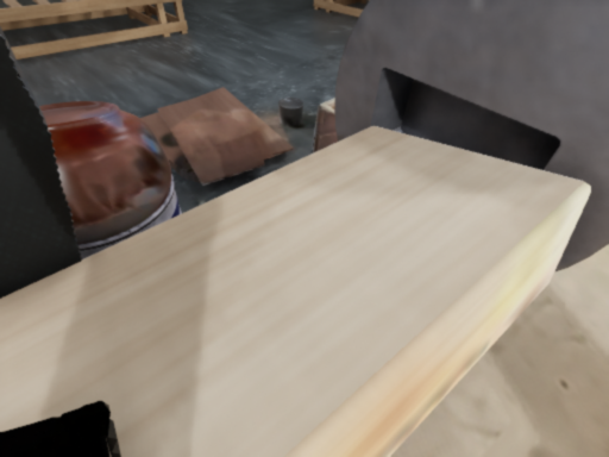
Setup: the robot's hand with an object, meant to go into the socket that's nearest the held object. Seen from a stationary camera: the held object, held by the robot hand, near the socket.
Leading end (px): (450, 193)
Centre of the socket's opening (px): (440, 142)
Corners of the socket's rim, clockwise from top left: (382, 66), (563, 139), (504, 227), (366, 144)
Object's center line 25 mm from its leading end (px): (373, 246)
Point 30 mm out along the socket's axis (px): (364, 182)
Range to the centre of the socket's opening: 9.8 cm
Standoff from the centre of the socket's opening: 15.7 mm
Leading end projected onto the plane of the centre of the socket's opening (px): (486, 169)
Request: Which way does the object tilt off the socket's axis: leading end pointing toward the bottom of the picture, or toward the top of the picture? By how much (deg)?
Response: 1° up
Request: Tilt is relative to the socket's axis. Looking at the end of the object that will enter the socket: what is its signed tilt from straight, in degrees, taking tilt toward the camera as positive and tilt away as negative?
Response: 3°
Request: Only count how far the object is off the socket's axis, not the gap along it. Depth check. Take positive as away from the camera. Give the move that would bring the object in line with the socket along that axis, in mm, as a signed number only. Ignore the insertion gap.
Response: +6.8
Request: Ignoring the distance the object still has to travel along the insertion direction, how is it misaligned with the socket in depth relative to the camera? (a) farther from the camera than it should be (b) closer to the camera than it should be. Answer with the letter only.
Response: b
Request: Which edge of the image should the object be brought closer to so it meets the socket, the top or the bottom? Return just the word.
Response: top
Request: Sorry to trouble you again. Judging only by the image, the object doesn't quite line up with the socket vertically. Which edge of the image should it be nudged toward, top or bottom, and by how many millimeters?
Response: Top, 12.1 mm
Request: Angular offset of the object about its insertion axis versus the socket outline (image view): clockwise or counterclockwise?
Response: counterclockwise
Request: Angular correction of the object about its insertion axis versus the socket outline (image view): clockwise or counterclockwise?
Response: clockwise
